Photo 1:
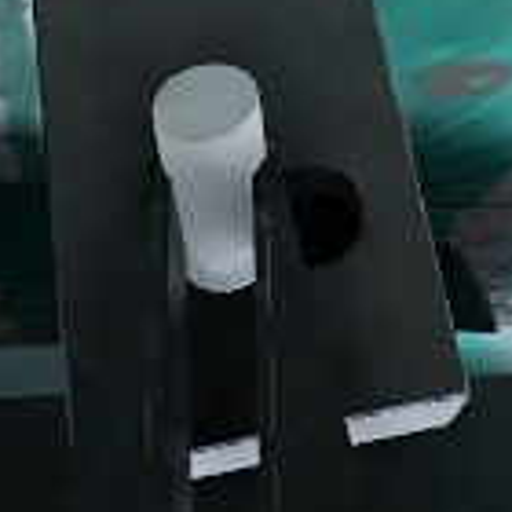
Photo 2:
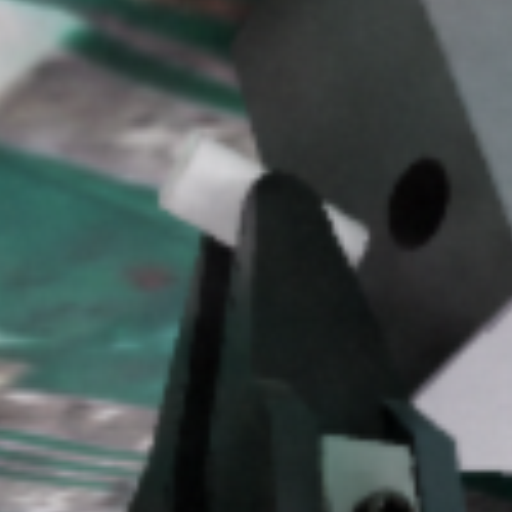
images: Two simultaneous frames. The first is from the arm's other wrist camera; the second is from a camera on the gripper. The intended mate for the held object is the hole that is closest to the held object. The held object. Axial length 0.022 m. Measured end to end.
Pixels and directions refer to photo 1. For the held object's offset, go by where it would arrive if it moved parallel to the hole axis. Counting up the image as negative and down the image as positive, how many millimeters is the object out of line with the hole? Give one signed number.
+5 mm

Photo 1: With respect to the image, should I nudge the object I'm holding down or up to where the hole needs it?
up

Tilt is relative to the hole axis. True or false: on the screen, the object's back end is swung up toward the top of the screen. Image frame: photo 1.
True

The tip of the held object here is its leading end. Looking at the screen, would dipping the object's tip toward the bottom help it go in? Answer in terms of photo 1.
No

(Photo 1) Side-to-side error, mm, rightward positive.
-8 mm

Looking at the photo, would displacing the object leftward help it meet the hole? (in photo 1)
No

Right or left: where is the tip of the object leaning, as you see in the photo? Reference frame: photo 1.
right

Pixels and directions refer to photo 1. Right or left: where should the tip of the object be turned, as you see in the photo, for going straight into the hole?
left

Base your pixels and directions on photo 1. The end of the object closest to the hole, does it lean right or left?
It leans right.
